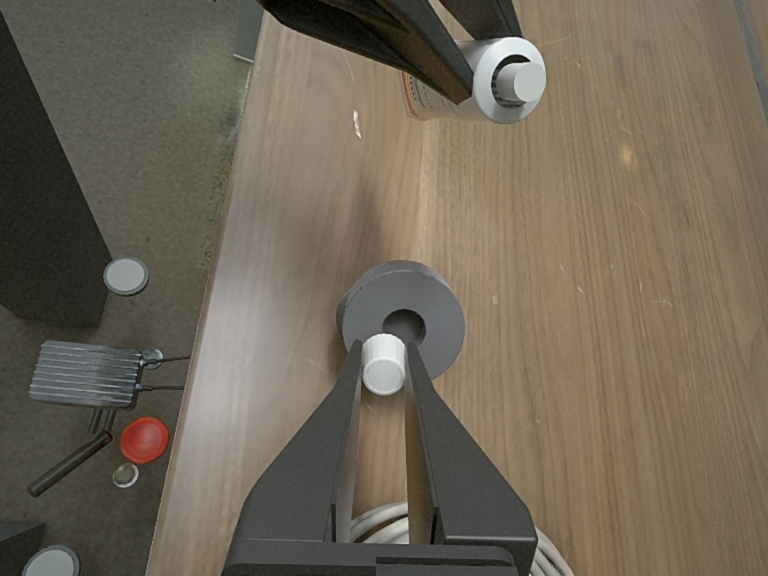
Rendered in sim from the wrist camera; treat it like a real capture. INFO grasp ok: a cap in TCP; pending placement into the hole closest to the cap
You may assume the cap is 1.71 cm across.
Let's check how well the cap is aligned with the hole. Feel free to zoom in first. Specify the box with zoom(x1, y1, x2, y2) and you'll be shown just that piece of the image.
zoom(310, 270, 460, 420)
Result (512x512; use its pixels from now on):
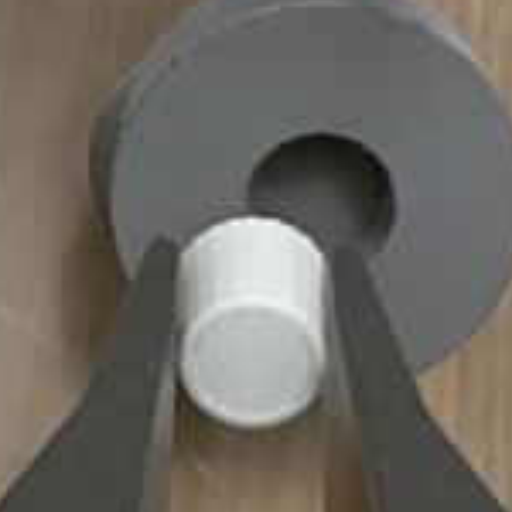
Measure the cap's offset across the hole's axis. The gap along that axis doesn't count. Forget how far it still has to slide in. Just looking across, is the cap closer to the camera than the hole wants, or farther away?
closer
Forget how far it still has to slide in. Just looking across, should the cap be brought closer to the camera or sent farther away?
farther away
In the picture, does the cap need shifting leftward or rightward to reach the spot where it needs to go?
It needs shifting rightward.
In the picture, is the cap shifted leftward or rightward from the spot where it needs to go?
It's shifted leftward.
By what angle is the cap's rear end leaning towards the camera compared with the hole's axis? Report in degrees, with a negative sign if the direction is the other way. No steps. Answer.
-5
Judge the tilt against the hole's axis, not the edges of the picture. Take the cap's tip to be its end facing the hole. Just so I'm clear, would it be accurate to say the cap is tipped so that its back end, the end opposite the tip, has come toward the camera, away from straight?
No
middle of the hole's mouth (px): x=319, y=207
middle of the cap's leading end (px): x=252, y=288
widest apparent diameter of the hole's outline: 154 px
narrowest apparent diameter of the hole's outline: 146 px
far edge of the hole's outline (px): x=327, y=279
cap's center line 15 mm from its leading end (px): x=252, y=355
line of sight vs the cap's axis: 26 degrees
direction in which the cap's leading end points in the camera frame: [0.00, -0.31, 0.95]
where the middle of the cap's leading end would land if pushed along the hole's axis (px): x=247, y=189
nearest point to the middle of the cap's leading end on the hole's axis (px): x=337, y=309
